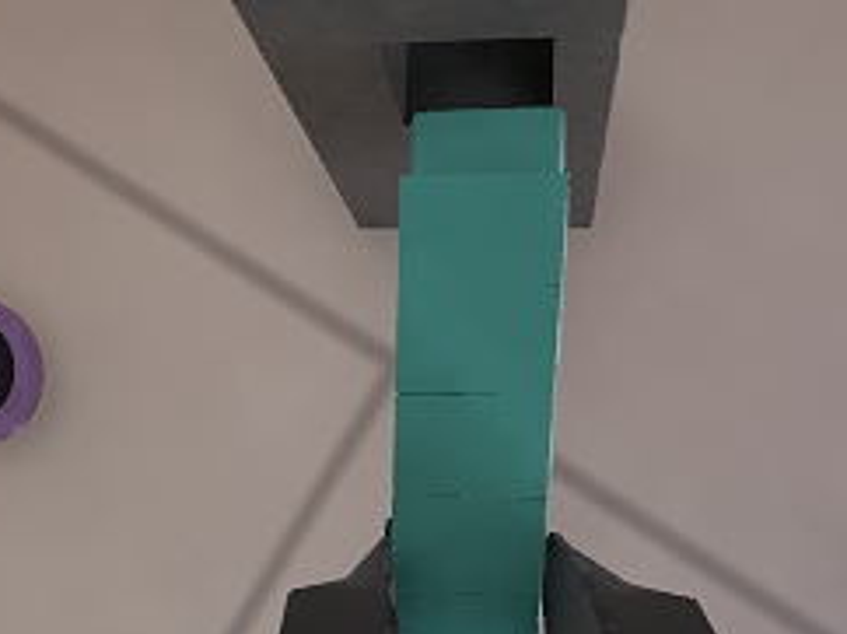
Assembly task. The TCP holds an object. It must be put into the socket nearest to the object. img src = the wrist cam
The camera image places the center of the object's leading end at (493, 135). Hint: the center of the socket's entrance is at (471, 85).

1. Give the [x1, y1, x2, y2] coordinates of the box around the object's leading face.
[411, 104, 564, 160]
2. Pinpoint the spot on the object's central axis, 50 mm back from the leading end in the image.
(474, 519)
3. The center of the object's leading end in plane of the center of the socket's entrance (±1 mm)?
No
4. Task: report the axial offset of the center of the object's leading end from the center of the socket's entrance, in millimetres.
10.1 mm
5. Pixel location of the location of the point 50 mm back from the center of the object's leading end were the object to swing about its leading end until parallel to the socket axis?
(470, 519)
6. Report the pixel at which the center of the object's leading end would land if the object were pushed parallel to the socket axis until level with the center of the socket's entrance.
(498, 51)
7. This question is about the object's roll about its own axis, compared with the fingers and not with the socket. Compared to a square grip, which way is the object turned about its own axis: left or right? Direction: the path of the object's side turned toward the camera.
Left
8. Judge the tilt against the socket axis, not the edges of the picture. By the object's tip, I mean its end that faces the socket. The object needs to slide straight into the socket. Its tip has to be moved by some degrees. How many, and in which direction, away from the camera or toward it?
5 degrees, away from the camera.
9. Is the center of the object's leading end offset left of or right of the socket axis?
Right
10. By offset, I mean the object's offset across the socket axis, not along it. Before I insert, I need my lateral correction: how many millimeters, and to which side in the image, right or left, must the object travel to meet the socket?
3.3 mm, left
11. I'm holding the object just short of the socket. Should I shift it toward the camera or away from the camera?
I should shift it away from the camera.
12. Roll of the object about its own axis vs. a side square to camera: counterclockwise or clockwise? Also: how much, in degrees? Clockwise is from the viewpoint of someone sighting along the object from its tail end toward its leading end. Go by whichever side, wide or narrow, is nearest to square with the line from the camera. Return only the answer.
Counterclockwise, 6 deg
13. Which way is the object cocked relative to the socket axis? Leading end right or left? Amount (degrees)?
Left, 1 deg
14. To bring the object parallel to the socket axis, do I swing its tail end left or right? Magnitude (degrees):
Left, 1 deg
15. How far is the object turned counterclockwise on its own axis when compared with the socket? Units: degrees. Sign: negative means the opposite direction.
+1
